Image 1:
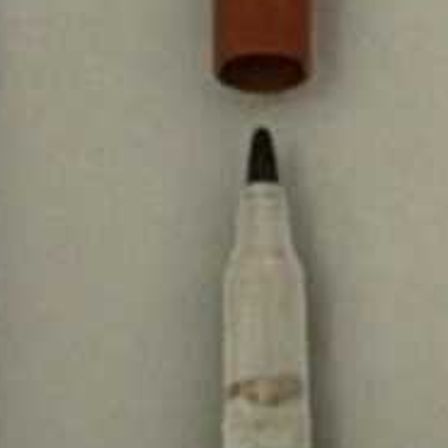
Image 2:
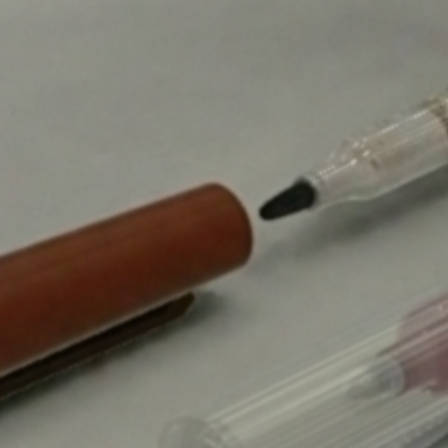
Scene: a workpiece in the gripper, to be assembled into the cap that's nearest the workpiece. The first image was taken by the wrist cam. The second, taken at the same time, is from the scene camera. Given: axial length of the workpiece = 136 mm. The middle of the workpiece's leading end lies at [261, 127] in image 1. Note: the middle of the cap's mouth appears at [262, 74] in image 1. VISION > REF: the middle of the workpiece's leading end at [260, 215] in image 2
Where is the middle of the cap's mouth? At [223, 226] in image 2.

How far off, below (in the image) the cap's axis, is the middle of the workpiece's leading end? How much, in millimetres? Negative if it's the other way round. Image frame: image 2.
0.4
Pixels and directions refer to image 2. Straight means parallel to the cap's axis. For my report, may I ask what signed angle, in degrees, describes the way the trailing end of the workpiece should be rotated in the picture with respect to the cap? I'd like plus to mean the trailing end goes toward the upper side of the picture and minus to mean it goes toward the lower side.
-3°
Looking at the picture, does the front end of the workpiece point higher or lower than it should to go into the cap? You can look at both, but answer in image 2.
lower
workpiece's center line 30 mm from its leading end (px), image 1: [265, 401]
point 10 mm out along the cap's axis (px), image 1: [262, 164]
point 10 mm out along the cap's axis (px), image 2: [287, 200]
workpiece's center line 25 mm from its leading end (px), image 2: [405, 147]
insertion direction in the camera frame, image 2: [-0.59, 0.22, -0.77]
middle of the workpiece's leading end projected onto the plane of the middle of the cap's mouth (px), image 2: [224, 229]
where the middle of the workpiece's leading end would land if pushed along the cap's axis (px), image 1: [261, 76]
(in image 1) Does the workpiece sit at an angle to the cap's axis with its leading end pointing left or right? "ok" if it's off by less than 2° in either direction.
ok
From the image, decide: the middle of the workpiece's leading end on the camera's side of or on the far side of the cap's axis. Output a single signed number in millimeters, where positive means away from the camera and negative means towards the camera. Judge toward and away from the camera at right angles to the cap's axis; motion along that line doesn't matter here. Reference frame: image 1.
0.5
